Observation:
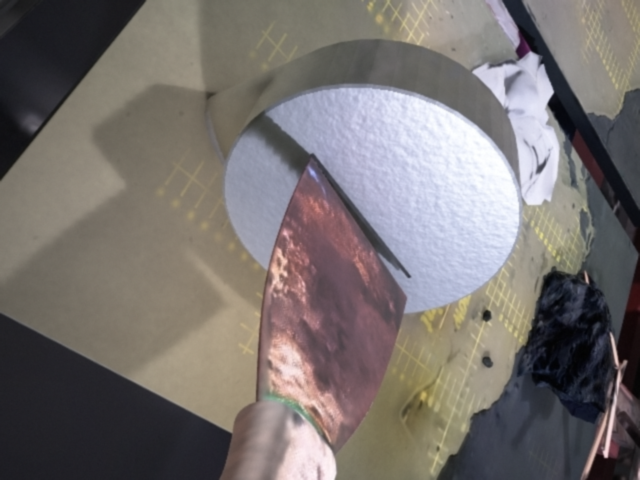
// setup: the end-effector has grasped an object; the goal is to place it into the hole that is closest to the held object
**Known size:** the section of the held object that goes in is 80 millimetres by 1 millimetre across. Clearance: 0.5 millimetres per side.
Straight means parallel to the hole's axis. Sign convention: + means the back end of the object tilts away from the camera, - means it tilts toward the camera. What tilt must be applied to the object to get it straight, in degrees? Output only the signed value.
+9
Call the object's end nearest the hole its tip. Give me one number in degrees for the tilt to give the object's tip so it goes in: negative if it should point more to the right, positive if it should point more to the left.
+4°
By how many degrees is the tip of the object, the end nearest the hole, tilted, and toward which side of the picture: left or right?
4° to the right
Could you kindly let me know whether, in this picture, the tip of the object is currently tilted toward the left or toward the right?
The tip is tilted toward the right.
